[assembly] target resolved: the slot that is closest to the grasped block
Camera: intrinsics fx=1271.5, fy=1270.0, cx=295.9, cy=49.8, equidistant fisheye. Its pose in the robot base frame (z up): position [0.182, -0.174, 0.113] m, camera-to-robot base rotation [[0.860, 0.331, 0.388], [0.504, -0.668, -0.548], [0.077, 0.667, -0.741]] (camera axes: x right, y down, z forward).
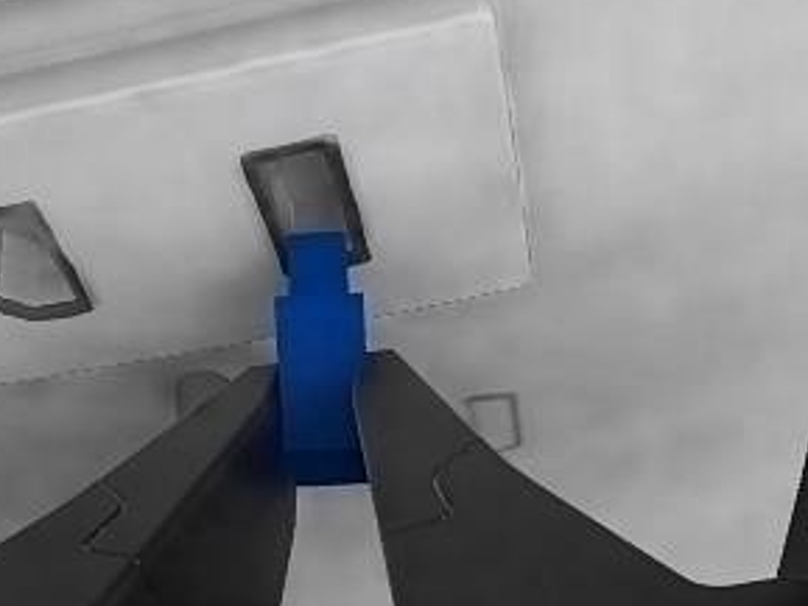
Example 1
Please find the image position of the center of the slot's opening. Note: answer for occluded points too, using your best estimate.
[309, 211]
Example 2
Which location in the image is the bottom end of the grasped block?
[318, 276]
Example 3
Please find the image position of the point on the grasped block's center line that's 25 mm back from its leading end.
[326, 459]
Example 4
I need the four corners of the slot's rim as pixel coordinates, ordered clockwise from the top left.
[259, 164], [323, 151], [355, 254], [296, 266]
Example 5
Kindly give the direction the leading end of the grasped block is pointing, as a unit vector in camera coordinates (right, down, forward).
[-0.03, -0.72, 0.70]
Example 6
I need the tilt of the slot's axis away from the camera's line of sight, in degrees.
49.5 degrees
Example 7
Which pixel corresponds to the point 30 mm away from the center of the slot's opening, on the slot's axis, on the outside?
[333, 428]
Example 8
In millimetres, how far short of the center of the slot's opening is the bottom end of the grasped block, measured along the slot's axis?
2.4 mm
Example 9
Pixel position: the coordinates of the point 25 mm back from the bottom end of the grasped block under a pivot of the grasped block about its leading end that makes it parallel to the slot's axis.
[338, 451]
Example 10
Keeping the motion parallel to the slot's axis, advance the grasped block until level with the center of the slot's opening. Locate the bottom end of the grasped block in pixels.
[316, 261]
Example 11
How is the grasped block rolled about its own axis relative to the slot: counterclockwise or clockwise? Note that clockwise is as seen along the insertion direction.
Clockwise
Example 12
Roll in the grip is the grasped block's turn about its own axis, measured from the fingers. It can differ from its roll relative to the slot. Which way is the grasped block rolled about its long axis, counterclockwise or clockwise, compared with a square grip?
Clockwise
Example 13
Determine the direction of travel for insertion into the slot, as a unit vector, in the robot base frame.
[0.00, 0.00, -1.00]
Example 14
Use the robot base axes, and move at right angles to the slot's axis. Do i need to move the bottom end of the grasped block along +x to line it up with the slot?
No
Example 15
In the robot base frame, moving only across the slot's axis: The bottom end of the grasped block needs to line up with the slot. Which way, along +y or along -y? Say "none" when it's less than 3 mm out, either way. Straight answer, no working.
+y
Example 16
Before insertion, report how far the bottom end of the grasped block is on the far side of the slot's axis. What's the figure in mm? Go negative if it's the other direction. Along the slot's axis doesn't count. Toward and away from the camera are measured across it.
+9.6
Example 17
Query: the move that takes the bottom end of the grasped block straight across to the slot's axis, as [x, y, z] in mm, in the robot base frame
[-5.7, 7.8, 0.0]
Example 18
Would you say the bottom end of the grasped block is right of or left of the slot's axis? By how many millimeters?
Right, 0.2 mm
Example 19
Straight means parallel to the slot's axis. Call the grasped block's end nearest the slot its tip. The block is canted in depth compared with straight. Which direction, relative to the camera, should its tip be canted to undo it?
Away from the camera
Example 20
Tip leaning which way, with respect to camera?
Toward the camera.
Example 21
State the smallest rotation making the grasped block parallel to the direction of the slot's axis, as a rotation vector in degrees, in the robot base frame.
[-5, 1, 0]
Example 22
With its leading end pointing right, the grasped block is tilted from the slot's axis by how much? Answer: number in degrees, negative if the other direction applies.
+3.1
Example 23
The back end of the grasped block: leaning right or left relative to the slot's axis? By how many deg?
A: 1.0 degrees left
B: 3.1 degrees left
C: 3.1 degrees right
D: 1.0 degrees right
B
